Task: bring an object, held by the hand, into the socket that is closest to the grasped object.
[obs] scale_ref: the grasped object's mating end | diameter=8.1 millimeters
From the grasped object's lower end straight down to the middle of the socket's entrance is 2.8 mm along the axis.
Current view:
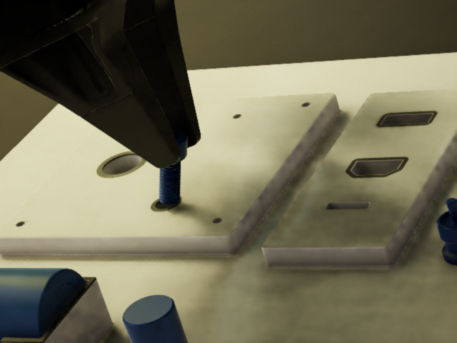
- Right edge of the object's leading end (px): (180,198)
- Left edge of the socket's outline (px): (155,206)
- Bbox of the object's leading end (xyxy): [159, 193, 180, 205]
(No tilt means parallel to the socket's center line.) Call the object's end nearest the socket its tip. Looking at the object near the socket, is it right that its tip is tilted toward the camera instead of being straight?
No
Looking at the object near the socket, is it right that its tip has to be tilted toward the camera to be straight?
Yes
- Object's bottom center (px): (169,199)
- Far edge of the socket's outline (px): (164,198)
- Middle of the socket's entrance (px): (166,203)
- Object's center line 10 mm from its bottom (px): (170,177)
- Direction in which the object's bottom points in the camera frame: [-0.03, 0.85, 0.53]
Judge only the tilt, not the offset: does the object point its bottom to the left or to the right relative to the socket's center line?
Left
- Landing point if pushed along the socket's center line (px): (171,205)
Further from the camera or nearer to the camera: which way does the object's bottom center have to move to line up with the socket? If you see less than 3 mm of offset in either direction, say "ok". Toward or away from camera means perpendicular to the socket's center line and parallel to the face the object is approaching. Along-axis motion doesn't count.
Further
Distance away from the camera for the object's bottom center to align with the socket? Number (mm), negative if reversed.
4
